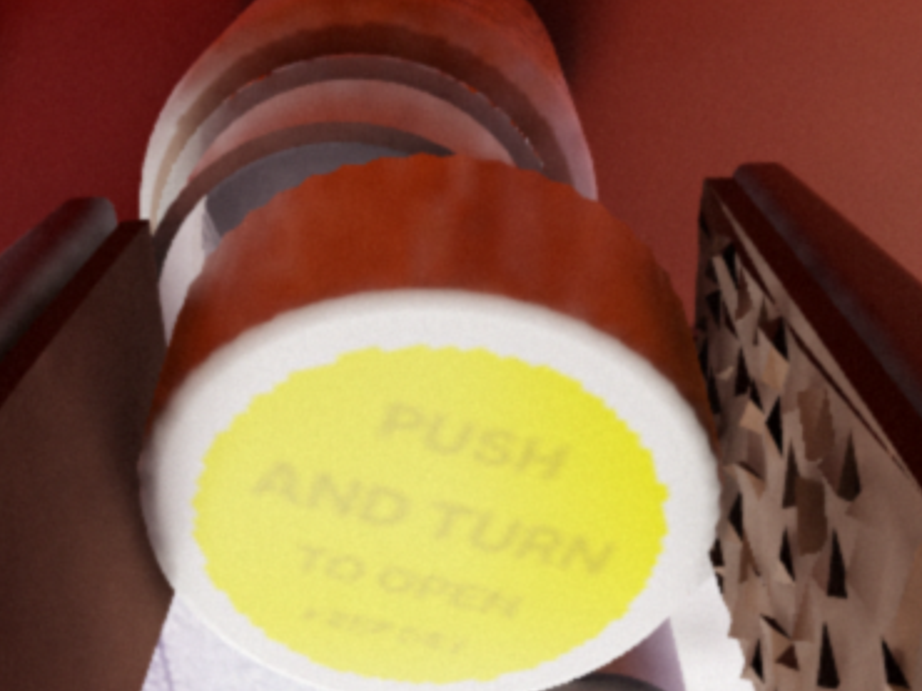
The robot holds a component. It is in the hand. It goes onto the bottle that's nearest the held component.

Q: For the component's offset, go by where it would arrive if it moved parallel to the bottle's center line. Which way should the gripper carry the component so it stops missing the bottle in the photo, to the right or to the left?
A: It should carry it to the left.

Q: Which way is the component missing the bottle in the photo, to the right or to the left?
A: It's missing it to the right.

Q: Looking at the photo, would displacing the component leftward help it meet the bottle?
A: Yes

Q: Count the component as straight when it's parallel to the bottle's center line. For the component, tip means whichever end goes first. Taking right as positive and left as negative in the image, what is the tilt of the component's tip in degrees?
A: -2°

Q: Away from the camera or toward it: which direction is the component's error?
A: Away from the camera.

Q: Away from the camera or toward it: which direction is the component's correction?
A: Toward the camera.

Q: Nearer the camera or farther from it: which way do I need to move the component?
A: Nearer the camera.

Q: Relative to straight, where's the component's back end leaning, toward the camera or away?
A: It's leaning away from the camera.
